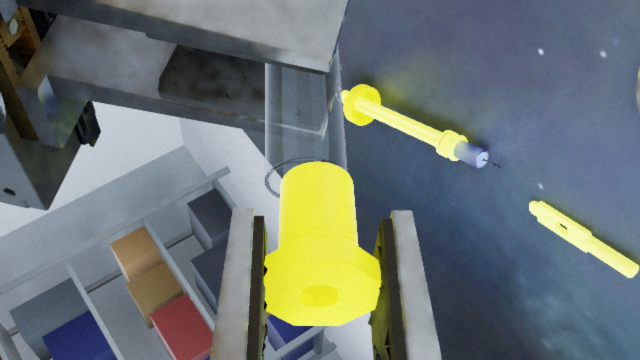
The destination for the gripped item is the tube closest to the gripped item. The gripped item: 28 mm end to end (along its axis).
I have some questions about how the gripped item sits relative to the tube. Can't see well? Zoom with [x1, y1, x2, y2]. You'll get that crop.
[180, 100, 440, 360]
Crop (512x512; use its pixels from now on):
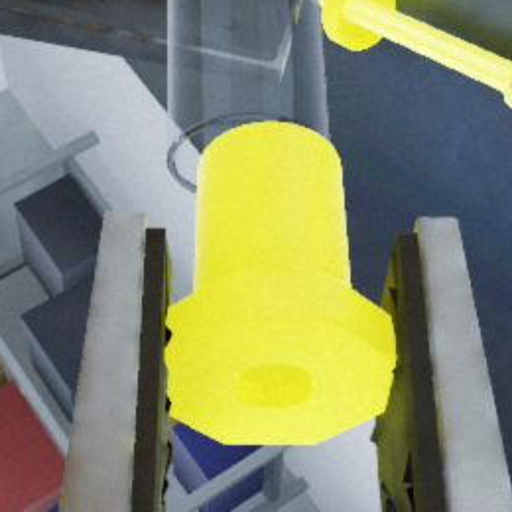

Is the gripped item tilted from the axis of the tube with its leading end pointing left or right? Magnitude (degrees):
right, 1°

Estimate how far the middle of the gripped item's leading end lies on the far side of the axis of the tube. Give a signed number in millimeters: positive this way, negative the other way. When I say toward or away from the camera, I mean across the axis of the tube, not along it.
-3

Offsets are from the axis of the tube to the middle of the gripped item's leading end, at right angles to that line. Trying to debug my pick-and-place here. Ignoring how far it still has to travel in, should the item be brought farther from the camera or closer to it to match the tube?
Farther

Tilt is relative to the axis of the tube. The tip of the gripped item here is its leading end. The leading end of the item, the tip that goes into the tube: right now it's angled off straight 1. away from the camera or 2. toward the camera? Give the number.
1

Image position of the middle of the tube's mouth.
[249, 162]

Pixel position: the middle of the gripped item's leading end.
[269, 168]

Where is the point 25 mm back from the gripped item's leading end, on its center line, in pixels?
[273, 356]

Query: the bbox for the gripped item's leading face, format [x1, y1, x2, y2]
[198, 119, 341, 213]

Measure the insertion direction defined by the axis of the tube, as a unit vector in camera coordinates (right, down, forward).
[-0.04, -0.85, 0.53]

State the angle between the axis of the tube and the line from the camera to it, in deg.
58°

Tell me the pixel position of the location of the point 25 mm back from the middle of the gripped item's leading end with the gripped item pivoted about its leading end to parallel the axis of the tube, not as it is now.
[278, 376]

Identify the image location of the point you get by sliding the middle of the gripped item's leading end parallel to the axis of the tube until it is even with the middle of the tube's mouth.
[268, 147]
